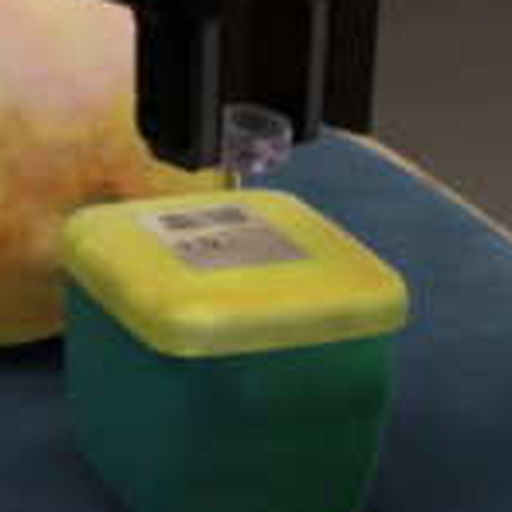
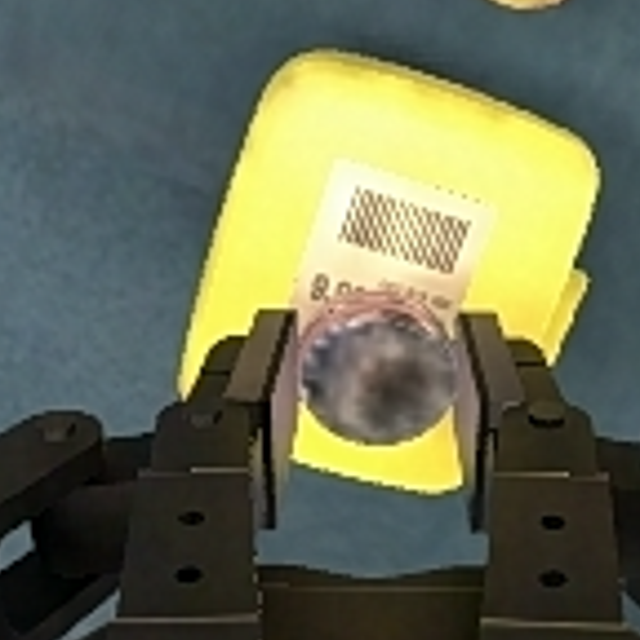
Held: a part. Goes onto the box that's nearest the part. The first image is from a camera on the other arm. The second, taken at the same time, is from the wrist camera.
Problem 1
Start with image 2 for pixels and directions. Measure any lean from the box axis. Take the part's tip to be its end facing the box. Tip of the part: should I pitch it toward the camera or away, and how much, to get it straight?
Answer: Away, 4.0°

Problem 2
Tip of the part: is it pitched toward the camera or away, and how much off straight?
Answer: Toward, 4.0°

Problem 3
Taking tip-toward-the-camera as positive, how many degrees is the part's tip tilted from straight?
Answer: 4.0 degrees
